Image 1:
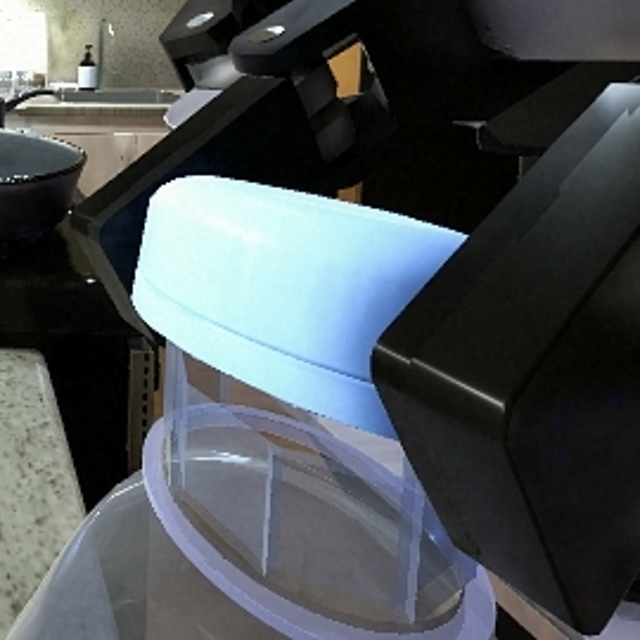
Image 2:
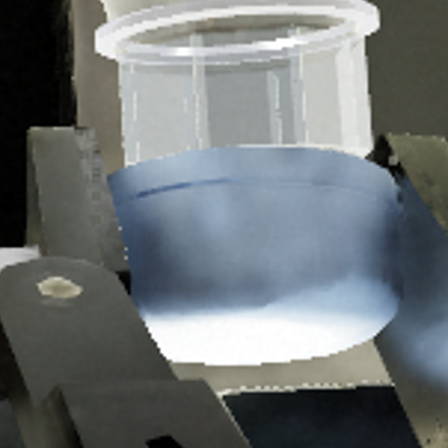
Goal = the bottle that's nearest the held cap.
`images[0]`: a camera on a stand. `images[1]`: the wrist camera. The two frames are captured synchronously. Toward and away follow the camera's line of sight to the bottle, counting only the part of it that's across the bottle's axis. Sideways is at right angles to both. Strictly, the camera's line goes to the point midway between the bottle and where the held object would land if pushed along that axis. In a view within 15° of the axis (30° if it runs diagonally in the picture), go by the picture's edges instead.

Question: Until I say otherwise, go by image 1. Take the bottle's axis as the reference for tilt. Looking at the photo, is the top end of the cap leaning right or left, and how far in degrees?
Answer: Right, 5°
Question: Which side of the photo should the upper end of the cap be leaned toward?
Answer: The left.
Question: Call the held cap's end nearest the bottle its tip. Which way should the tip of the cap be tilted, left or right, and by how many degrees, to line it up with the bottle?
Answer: Right, 5 degrees
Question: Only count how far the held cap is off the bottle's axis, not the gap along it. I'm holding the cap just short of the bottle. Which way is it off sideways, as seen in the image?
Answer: Left.
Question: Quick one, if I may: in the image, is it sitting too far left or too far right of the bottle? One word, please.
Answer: left
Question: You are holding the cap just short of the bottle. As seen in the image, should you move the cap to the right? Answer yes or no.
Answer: Yes
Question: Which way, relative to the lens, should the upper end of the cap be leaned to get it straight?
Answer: Toward the lens
